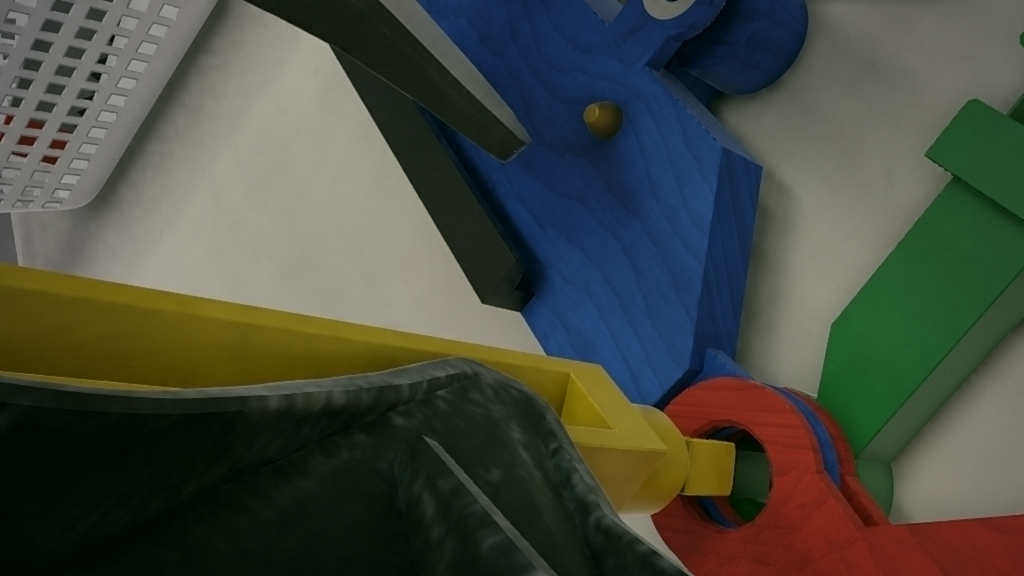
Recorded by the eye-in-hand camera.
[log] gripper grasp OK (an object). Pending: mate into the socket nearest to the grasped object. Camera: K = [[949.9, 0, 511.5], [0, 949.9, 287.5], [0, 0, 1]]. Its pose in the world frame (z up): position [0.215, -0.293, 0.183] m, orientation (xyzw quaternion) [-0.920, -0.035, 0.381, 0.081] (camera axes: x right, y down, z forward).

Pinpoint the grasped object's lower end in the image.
[704, 464]
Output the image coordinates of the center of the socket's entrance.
[722, 476]
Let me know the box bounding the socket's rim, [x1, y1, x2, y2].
[678, 422, 770, 530]
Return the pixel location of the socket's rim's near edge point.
[771, 480]
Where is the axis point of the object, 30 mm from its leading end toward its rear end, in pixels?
[598, 457]
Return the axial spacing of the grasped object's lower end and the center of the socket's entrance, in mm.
3.1 mm
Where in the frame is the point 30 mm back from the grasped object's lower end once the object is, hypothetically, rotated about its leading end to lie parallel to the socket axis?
[598, 455]
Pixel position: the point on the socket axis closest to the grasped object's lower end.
[713, 475]
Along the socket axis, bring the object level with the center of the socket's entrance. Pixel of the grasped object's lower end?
[714, 464]
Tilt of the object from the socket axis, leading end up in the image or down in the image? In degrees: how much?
Up, 0.6°
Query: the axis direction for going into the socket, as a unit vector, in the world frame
[0.00, 0.00, -1.00]
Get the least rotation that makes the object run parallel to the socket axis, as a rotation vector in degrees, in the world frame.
[-1, 0, 0]
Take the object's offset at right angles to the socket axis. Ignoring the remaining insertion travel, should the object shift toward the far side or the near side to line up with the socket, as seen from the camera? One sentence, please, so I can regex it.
It should shift toward the near side.
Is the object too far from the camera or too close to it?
Too far from the camera, by 1.8 mm.
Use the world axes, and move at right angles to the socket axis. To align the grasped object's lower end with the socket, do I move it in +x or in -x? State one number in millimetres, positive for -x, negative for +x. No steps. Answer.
-2.0
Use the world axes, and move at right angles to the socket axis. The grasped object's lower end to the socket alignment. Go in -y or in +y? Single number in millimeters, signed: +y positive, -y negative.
-1.8
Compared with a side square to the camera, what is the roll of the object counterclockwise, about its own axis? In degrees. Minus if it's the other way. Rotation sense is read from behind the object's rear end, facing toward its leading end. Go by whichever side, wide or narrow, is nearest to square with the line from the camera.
-5.0
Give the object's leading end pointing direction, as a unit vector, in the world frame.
[0.00, 0.01, -1.00]
